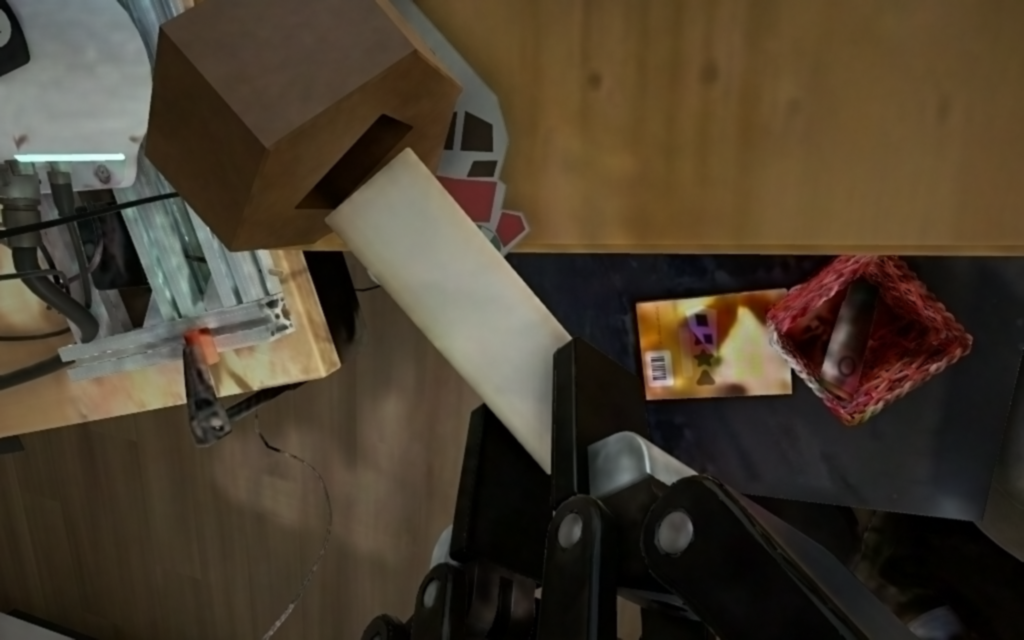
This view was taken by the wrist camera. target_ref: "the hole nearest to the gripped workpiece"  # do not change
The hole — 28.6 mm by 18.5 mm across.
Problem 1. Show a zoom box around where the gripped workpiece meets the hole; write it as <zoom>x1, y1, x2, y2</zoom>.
<zoom>180, 0, 640, 460</zoom>
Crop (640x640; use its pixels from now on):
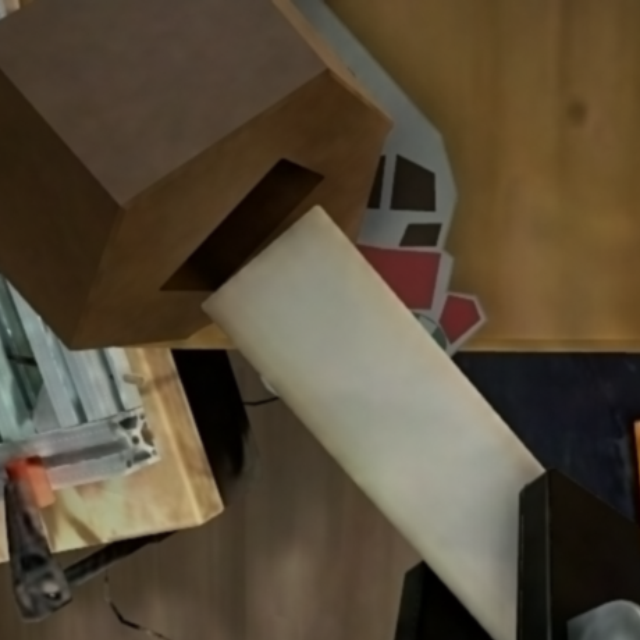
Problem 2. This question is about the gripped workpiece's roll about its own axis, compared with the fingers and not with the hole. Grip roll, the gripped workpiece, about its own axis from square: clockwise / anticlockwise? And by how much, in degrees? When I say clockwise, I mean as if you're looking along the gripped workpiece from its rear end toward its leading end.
33° clockwise
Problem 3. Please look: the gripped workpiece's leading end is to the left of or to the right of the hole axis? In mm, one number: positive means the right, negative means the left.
-0.5
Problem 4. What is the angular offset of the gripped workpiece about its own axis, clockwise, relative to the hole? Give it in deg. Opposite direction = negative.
14
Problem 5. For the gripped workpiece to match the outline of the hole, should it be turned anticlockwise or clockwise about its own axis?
Anticlockwise
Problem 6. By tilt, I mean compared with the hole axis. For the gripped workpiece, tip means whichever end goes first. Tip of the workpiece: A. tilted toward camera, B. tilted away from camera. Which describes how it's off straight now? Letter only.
A
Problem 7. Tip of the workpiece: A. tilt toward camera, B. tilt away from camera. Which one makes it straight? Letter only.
B
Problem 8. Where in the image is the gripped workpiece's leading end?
x=267, y=261
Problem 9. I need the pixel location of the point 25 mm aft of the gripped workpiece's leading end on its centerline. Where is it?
x=368, y=378
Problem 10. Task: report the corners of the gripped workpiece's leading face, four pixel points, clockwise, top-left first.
x=198, y=305, x=317, y=202, x=329, y=222, x=222, y=314
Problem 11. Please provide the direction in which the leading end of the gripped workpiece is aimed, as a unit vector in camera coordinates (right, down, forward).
[-0.65, -0.76, -0.08]
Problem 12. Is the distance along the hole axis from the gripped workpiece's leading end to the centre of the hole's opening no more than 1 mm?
No
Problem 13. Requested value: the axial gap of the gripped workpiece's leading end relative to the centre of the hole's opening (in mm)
5.8
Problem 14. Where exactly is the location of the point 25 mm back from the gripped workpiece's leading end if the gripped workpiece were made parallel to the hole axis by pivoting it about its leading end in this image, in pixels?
x=368, y=378
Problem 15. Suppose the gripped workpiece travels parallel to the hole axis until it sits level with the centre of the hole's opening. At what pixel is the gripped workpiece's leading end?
x=243, y=234
